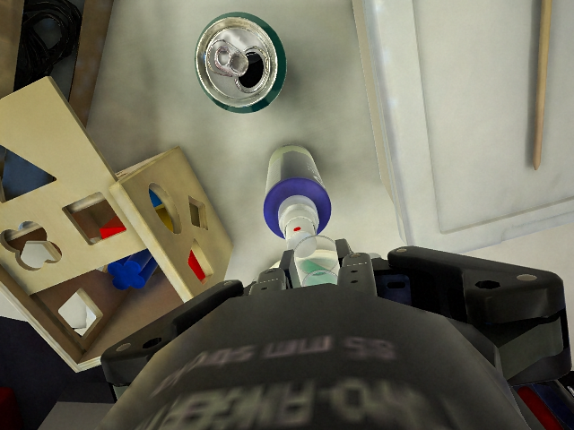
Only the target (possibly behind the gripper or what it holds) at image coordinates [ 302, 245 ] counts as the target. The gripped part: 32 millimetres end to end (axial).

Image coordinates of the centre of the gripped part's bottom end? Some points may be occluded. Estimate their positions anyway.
(316, 255)
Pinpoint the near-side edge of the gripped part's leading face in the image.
(313, 234)
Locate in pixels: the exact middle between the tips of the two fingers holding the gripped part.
(318, 262)
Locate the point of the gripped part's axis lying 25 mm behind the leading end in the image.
(320, 279)
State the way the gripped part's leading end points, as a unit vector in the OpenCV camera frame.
[0.01, -0.36, 0.93]
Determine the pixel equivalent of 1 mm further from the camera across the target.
1.5
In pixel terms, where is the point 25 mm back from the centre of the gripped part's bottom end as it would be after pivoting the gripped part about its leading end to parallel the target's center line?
(321, 281)
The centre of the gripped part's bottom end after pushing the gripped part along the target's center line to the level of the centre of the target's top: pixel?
(315, 249)
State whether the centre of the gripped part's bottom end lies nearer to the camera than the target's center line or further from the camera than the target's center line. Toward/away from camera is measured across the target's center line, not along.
further
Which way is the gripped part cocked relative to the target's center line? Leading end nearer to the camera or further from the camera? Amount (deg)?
further, 2°
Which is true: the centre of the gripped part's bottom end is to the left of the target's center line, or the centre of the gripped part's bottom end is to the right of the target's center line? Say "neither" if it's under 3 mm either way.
right
